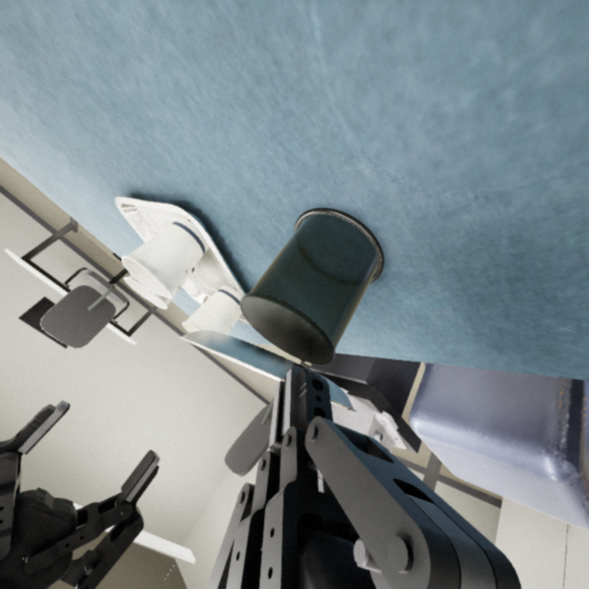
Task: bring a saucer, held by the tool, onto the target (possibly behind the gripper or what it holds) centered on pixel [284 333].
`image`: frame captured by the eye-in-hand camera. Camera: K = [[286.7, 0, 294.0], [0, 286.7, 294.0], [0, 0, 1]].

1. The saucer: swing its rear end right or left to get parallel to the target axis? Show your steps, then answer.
Leading end at [273, 358]
10 mm back along its center line: [268, 370]
If it were straight, that would be at [266, 369]
The difference has a component of 2.3 px right
At about 1.32 px/mm, that's 2.3 / 1.32 = 1.7 mm
Its rear end leans asin(1.7 / 10) = 10° that way, so its leading end points left
Answer: Left
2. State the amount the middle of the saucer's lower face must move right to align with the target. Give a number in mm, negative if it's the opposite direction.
-3.7
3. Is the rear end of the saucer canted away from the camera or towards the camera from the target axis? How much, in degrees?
Away, 10 degrees
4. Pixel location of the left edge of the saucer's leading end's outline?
[209, 330]
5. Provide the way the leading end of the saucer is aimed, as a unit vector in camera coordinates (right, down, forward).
[0.38, -0.88, 0.29]
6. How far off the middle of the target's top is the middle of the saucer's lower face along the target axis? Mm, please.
18.8 mm
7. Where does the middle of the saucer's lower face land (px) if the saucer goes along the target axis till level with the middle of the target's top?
[286, 338]
